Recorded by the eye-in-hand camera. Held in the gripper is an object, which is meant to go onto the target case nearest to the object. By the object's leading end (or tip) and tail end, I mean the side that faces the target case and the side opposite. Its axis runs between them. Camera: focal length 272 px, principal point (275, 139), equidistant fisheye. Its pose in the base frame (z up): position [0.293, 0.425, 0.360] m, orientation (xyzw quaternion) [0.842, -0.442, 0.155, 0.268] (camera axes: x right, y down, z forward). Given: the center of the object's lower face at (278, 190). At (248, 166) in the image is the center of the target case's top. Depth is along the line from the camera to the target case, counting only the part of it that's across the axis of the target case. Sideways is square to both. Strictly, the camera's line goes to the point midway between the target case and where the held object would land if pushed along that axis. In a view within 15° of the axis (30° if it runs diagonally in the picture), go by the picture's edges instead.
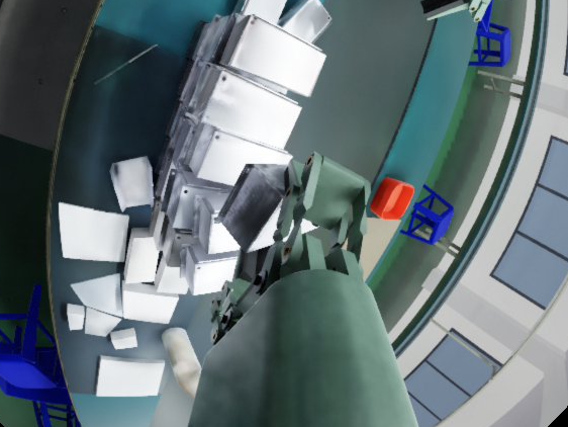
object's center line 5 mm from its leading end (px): (282, 194)
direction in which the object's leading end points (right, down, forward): [-0.64, -0.55, 0.54]
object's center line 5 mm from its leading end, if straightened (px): (281, 193)
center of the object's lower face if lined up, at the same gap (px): (282, 198)
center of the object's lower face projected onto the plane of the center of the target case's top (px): (244, 159)
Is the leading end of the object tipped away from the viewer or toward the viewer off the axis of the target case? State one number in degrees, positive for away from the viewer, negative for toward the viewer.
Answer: -21.7
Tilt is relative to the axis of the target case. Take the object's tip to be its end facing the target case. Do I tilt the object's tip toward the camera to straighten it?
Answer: No.
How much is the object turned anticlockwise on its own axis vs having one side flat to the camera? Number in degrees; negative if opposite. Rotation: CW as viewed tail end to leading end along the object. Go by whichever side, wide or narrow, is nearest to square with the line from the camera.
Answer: 28.0
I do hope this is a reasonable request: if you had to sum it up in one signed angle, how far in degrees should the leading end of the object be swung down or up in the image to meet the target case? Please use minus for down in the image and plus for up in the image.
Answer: -2.2°
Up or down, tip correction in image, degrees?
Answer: Down 2.2°
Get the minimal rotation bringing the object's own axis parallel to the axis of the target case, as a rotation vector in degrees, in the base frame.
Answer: [-21, 6, 0]
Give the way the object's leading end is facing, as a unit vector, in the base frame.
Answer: [0.11, 0.36, -0.93]
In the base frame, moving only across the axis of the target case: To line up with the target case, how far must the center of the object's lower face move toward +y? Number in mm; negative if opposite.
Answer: -9.2
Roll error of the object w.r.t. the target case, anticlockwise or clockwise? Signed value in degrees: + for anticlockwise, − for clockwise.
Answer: 3.8
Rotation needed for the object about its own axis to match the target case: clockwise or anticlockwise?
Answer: clockwise
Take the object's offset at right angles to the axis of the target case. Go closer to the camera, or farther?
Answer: Farther.
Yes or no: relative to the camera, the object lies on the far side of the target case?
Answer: No
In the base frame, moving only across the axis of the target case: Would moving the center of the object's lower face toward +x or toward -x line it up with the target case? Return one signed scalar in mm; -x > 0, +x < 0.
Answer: 4.3
